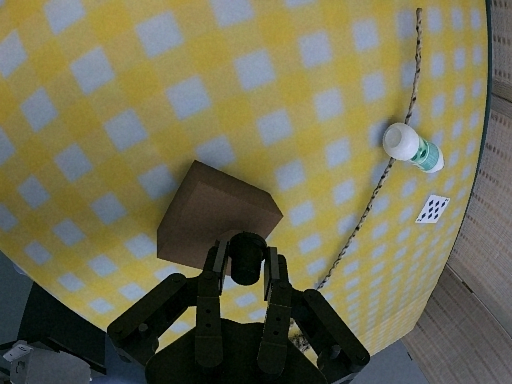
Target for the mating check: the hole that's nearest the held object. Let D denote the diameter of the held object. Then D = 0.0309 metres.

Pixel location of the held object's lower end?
(247, 246)

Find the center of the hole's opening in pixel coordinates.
(232, 243)

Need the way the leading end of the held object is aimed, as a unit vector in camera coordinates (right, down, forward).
[0.04, -0.51, 0.86]

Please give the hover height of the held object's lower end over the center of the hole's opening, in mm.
18.9 mm

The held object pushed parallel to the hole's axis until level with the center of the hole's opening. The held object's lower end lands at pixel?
(241, 231)

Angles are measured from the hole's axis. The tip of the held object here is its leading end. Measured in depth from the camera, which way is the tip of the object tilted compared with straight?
Away from the camera

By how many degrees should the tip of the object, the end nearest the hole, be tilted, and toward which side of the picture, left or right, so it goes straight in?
18° to the left

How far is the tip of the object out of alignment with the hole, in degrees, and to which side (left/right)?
18 degrees, right

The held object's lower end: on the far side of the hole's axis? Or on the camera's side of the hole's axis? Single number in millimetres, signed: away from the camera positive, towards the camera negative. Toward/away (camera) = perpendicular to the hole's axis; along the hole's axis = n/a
-10.5

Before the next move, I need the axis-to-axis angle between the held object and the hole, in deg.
19°
